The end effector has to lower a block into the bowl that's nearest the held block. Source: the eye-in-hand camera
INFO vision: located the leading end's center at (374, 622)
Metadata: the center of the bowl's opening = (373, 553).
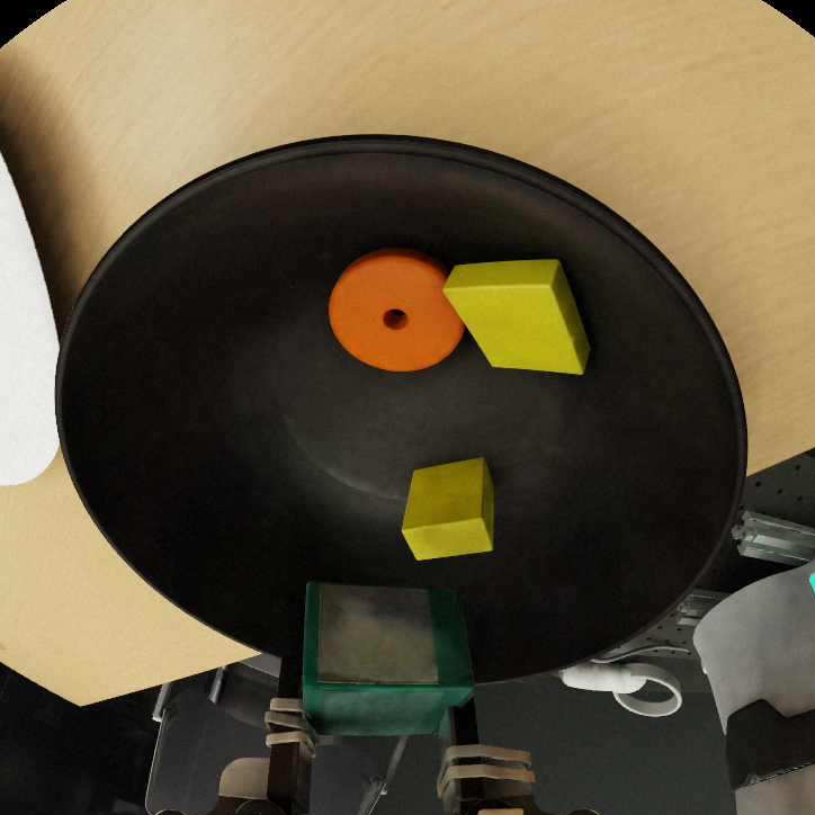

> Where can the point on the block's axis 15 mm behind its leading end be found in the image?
(376, 672)
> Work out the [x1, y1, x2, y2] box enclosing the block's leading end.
[306, 579, 460, 653]
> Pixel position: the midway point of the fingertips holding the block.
(374, 671)
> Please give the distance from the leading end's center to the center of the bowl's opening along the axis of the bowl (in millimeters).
5.7
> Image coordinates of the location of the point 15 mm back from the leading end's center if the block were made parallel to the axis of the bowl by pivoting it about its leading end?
(366, 672)
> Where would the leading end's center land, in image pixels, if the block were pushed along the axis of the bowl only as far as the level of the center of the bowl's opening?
(377, 605)
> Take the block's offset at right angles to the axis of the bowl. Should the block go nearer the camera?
Yes
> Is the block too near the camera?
No
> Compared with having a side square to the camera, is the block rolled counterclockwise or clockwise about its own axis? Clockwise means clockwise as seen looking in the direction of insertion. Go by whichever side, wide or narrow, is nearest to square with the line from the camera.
Clockwise
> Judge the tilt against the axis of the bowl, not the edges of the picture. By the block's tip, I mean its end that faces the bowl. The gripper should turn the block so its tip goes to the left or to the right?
So the tip goes to the right.
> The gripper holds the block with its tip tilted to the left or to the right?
The tip is tilted to the left.
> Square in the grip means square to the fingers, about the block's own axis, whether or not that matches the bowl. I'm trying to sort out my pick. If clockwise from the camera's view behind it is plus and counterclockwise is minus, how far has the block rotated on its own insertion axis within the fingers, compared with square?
8°
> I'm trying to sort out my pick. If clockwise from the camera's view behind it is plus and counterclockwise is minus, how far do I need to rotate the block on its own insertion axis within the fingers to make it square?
-8°
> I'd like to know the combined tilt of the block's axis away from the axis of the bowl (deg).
10
